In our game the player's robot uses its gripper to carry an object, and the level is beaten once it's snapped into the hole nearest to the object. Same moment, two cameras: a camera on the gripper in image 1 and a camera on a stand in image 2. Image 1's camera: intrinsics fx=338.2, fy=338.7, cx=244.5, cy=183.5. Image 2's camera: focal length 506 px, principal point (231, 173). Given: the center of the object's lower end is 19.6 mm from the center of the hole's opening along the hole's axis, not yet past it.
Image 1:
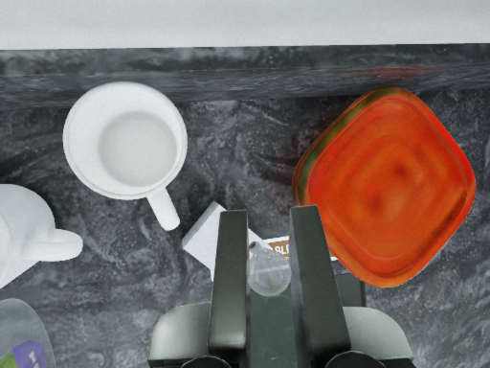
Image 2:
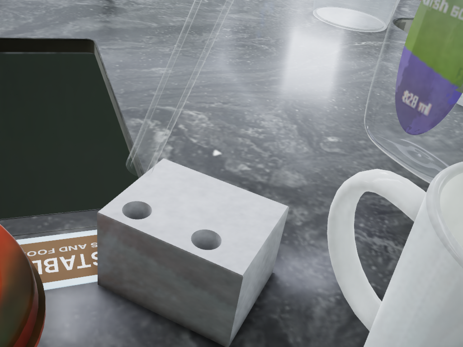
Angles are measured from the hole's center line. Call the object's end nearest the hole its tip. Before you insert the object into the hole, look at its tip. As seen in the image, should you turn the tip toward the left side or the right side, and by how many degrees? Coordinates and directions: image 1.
The left side, 14.1 degrees
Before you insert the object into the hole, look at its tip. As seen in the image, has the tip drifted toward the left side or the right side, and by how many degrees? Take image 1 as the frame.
The right side, 14.1 degrees
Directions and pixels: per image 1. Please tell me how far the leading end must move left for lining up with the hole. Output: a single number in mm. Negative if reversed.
0
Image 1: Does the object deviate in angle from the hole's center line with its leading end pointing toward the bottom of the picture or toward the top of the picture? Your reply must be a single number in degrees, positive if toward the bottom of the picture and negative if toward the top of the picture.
+12.0
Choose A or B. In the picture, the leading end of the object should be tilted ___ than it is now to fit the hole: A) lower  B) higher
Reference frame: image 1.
B
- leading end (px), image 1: (260, 252)
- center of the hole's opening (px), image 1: (255, 247)
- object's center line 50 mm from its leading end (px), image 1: (261, 254)
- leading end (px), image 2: (139, 167)
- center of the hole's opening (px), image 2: (137, 210)
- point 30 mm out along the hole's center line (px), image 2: (140, 142)
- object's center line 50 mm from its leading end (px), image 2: (190, 53)
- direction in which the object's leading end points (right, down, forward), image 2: [-0.42, 0.67, 0.61]
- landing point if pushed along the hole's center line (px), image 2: (137, 209)
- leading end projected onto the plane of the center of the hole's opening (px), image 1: (254, 247)
